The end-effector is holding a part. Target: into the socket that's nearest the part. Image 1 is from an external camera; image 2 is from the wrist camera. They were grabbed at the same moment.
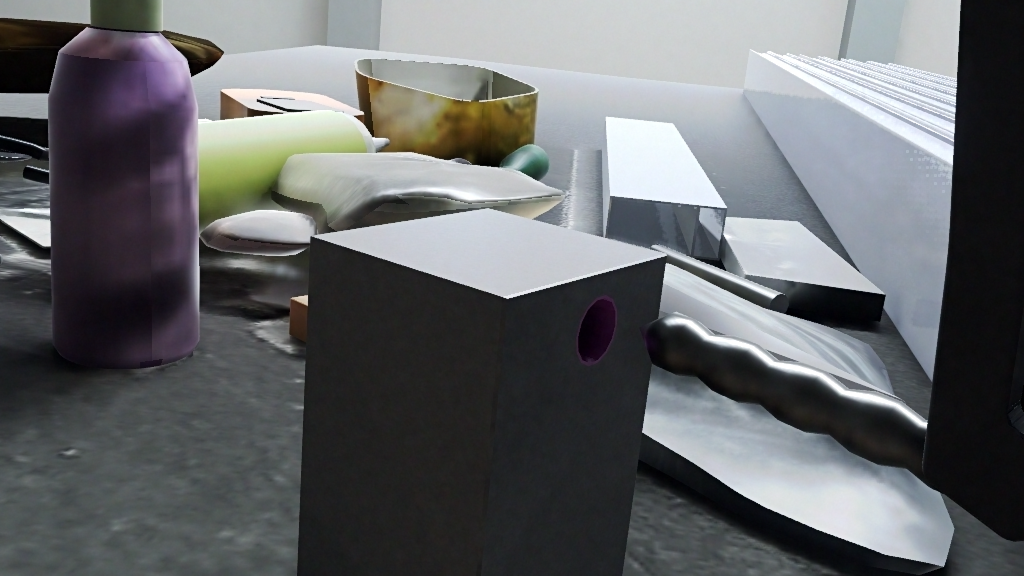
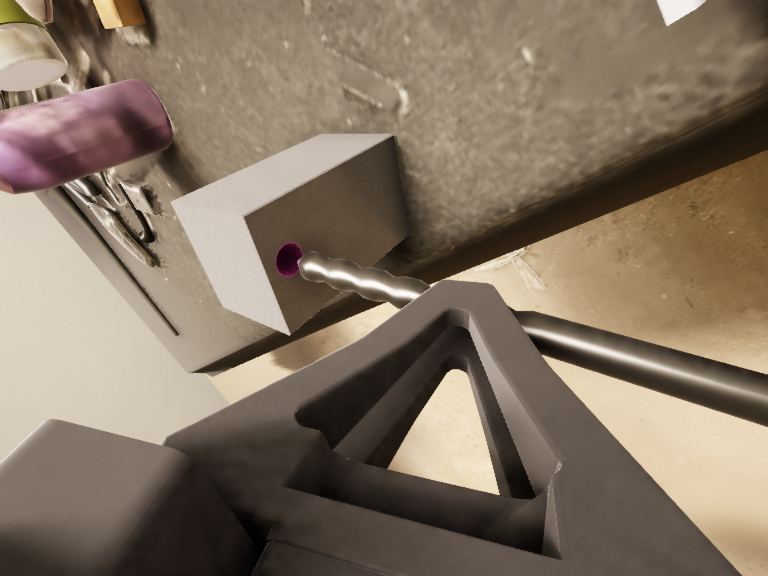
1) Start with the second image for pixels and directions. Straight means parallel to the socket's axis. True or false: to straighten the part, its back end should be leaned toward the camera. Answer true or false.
true
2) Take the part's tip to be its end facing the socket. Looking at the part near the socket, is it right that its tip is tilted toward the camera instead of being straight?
Yes
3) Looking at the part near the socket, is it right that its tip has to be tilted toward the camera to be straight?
No
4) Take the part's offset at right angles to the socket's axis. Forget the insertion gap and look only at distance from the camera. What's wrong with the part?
Too close to the camera.
